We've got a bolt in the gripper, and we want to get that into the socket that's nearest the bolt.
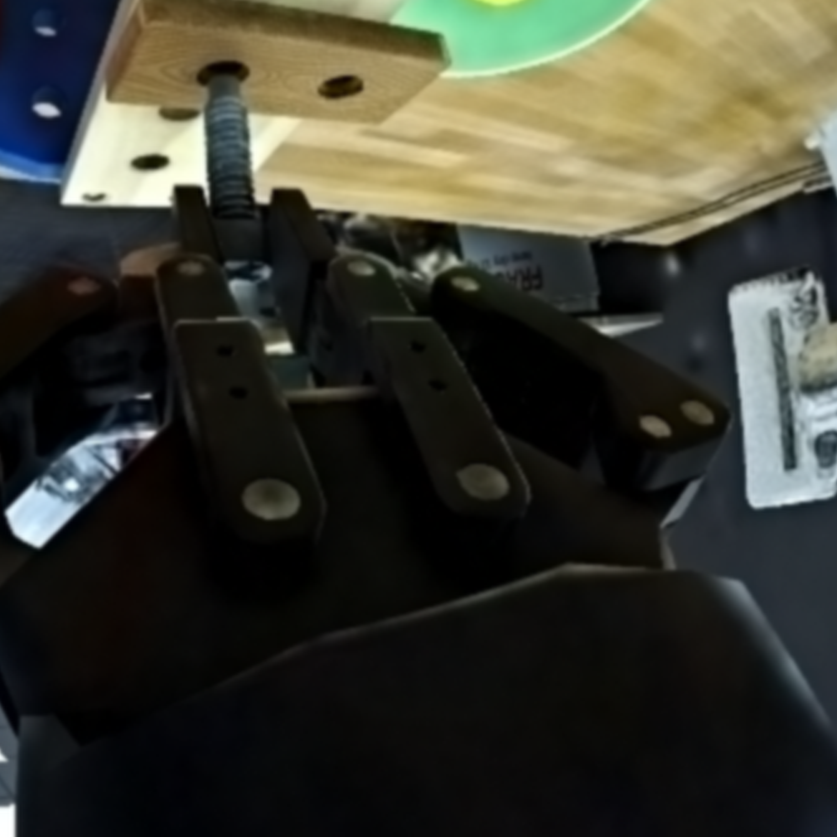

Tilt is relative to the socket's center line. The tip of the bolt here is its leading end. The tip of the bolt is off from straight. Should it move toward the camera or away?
toward
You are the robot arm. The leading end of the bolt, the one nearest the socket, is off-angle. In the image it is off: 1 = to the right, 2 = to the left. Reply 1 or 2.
1
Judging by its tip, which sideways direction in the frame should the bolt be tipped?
Left
